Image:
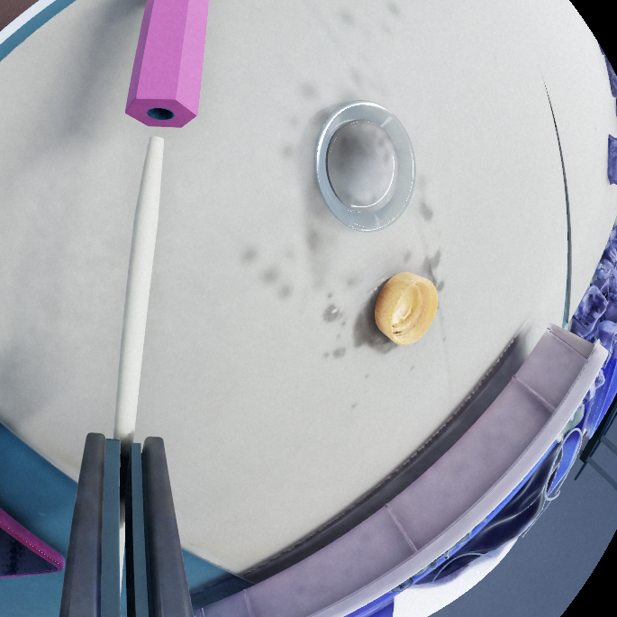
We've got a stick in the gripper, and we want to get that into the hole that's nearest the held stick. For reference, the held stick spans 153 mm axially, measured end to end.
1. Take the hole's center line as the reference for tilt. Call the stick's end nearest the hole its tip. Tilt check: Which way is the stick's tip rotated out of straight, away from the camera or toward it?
The tip is rotated 2° toward the camera.
